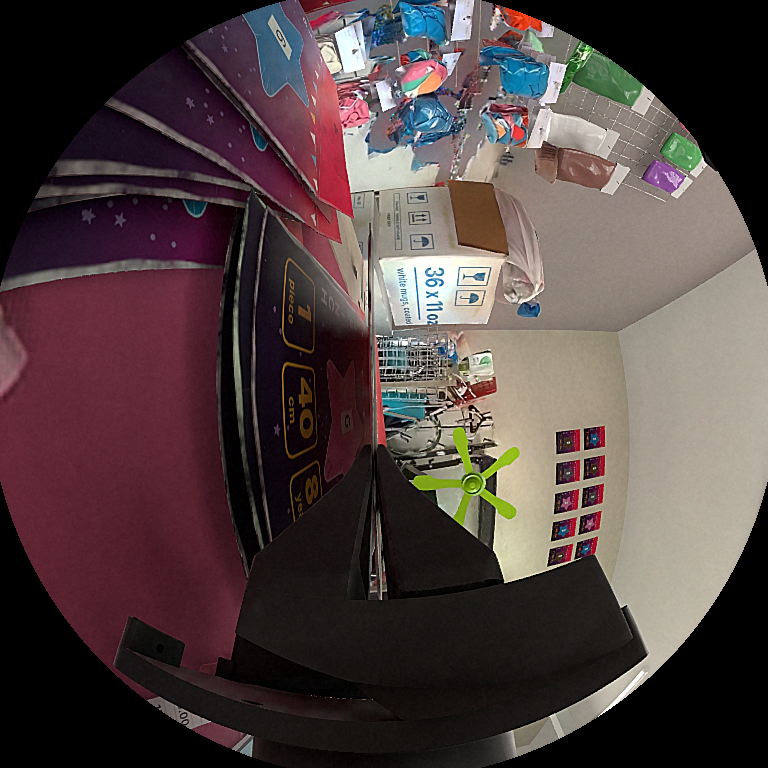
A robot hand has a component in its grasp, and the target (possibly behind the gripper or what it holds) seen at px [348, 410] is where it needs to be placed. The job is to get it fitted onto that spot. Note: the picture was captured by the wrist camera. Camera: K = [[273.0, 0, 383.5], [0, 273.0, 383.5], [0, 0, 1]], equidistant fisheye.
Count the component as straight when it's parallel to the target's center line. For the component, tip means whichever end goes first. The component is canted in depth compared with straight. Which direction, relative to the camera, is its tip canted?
Toward the camera

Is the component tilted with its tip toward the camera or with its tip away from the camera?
It's tilted 8° with its tip toward the camera.

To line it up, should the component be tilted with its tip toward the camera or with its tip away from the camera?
Tilt it 8° with its tip away from the camera.

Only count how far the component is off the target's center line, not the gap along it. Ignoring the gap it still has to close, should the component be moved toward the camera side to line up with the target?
Yes

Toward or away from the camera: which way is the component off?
Away from the camera

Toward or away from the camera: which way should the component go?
Toward the camera
